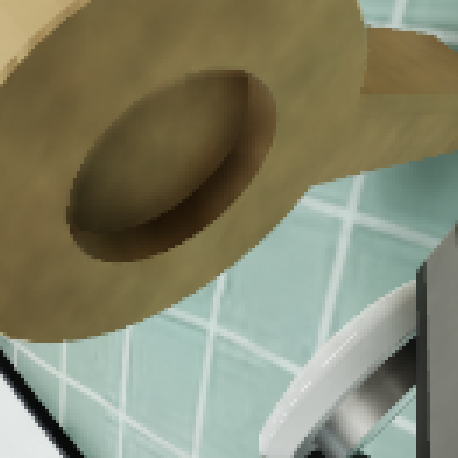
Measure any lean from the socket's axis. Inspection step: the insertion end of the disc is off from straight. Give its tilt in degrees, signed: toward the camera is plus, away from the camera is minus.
5°
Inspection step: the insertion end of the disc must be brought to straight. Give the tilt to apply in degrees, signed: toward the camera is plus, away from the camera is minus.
-5°
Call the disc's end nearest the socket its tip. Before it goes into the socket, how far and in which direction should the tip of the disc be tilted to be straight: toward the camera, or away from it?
5° away from the camera
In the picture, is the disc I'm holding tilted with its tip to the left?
Yes
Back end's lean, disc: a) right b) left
a
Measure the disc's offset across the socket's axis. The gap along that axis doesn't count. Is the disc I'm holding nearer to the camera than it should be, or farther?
It's farther than it should be.
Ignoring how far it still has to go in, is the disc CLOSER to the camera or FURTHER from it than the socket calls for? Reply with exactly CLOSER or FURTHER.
FURTHER
